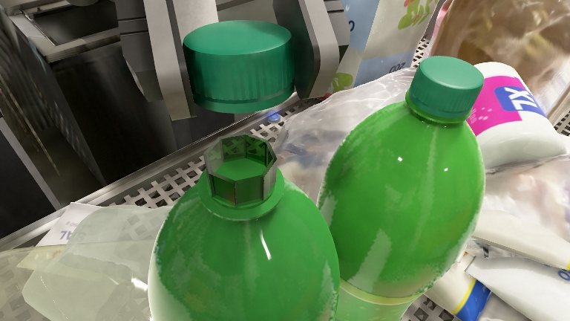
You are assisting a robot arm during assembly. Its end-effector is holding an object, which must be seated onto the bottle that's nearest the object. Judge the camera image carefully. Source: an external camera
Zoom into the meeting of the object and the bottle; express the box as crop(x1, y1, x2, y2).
crop(60, 20, 320, 280)
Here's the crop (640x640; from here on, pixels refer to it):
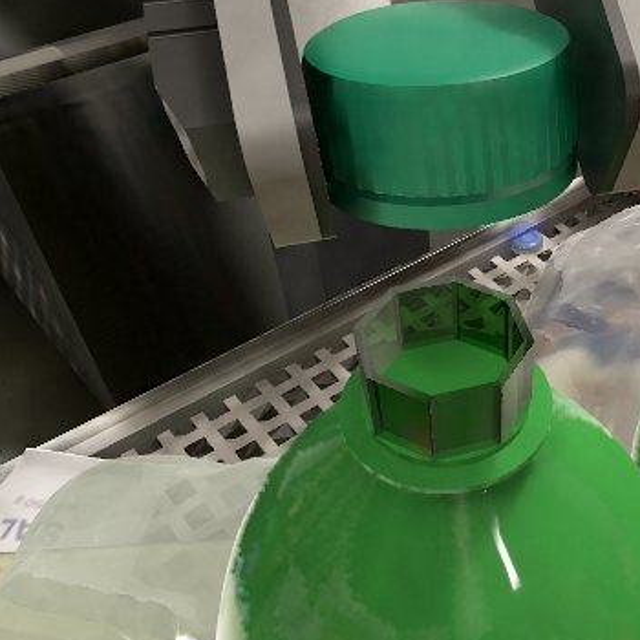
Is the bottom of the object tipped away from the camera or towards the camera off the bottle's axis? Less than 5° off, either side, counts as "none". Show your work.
If it were straight, the object would be seen about 56° from end-on
It's seen about 65° from end-on
Its upper end leans 65 - 56 = 9° away from the camera, so its bottom points towards the camera
So: Towards
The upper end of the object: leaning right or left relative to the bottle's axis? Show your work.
Bottom at (450, 168)
10 mm back along its center line: (442, 89)
If it were straight, that would be at (447, 95)
The difference has a component of 4.3 px left
At about 8.67 px/mm, that's 4.3 / 8.67 = 0.5 mm
Its upper end leans asin(0.5 / 10) = 3° that way, so its bottom points right
So: Left
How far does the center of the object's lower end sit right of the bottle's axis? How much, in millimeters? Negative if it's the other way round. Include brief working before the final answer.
Bottom at (450, 168), bottle at (444, 334)
Gap along the axis ≈ 26.6 mm
Pushed straight on, it lands at (456, 322)
Its miss has a component of 12.9 px right
Scale that way ≈ 6.96 px/mm
Offset = 12.9 / 6.96 = 1.9 mm
So: 1.9
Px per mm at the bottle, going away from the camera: 4.9
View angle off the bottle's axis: 45°
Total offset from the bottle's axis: 3.0 mm
